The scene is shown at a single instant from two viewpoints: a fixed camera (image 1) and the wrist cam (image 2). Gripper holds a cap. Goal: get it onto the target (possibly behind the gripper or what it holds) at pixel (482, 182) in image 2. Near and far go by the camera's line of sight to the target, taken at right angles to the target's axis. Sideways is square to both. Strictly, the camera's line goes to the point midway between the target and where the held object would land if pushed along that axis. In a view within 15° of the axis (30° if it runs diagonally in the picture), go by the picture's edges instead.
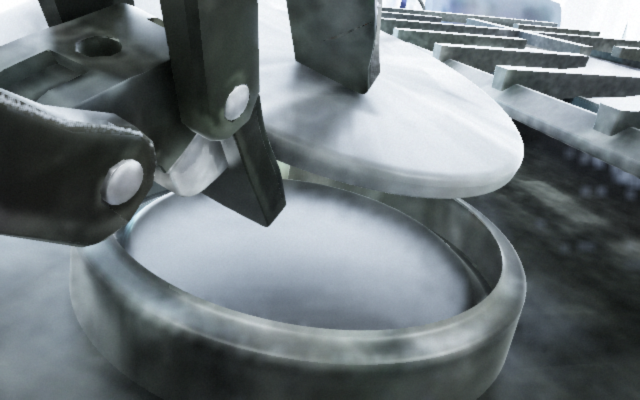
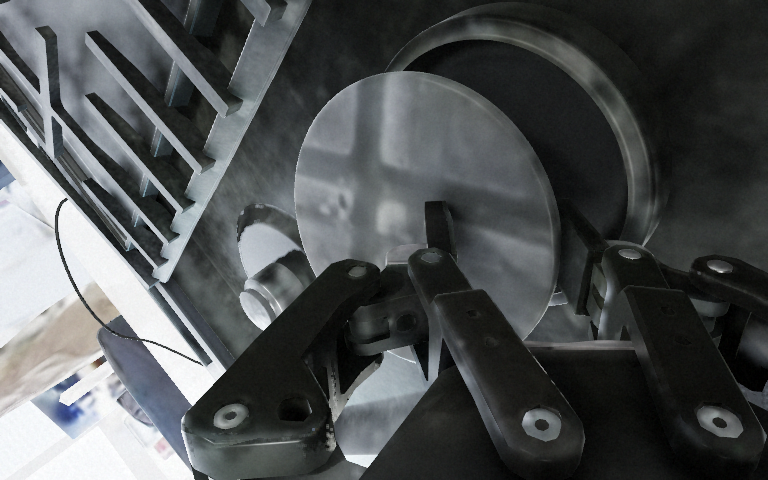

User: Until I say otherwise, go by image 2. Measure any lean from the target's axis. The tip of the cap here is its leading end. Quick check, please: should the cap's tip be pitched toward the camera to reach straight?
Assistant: Yes
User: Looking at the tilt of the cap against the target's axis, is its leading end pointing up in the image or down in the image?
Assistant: down
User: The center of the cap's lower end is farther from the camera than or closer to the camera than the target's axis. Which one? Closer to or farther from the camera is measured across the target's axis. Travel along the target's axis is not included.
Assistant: farther
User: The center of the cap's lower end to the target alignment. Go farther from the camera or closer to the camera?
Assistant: closer
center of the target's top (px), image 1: (308, 207)
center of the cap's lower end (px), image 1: (328, 79)
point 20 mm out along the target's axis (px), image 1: (319, 141)
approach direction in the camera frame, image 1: [-0.17, 0.90, 0.40]
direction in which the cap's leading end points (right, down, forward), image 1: [-0.32, 0.79, 0.52]
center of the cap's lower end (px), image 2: (411, 228)
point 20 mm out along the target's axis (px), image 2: (455, 205)
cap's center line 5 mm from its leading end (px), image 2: (403, 232)
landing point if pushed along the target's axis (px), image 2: (460, 188)
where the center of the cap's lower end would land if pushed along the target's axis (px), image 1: (308, 192)
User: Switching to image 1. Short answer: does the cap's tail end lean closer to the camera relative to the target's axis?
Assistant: yes
